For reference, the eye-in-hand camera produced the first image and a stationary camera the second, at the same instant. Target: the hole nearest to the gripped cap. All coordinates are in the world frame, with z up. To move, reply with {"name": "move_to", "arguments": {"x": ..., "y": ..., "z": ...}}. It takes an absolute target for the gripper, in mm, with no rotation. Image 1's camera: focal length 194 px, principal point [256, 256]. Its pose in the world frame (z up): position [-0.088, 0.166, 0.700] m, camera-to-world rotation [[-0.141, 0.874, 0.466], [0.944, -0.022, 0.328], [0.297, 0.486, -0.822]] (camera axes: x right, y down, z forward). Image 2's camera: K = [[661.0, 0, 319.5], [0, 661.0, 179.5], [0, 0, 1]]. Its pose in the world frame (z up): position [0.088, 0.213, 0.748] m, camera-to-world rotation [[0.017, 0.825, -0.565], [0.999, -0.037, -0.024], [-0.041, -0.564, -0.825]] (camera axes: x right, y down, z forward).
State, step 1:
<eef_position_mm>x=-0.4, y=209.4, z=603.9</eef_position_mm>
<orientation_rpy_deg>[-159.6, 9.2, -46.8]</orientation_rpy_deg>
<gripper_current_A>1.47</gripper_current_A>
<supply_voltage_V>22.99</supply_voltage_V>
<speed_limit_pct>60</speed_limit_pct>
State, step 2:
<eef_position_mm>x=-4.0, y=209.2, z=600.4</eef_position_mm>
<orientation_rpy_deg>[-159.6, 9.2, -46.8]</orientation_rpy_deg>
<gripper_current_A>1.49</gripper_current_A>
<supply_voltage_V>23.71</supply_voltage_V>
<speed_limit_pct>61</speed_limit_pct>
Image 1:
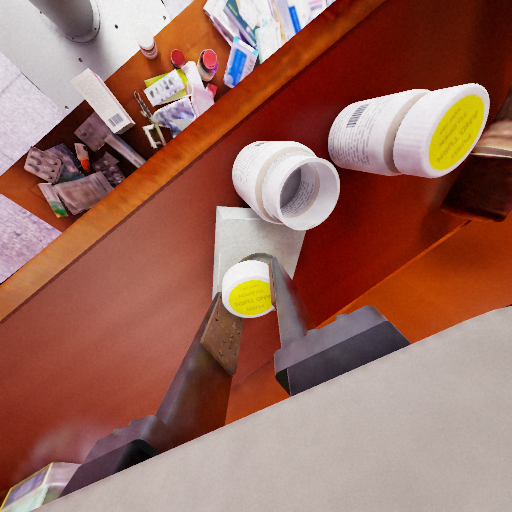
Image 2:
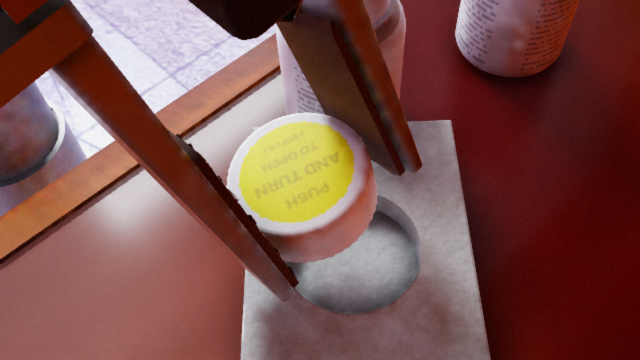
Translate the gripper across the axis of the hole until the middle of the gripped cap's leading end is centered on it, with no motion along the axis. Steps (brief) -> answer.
Now at x=-4.0, y=209.2, z=600.4
Move by x=6.0, y=11.1, z=0.0
x: -4.0 + 6.0 = 2.0
y: 209.2 + 11.1 = 220.3
z: 600.4 + 0.0 = 600.4
So: {"name": "move_to", "arguments": {"x": 2.0, "y": 220.3, "z": 600.4}}
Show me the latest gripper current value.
1.49 A
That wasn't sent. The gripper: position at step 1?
x=-0.4, y=209.4, z=603.9
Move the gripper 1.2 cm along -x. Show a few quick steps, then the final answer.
Now at x=-4.0, y=209.2, z=600.4
Move by x=-12.0, y=0.0, z=0.0
x: -4.0 - 12.0 = -16.0
y: 209.2 + 0.0 = 209.2
z: 600.4 + 0.0 = 600.4
So: {"name": "move_to", "arguments": {"x": -16.0, "y": 209.2, "z": 600.4}}
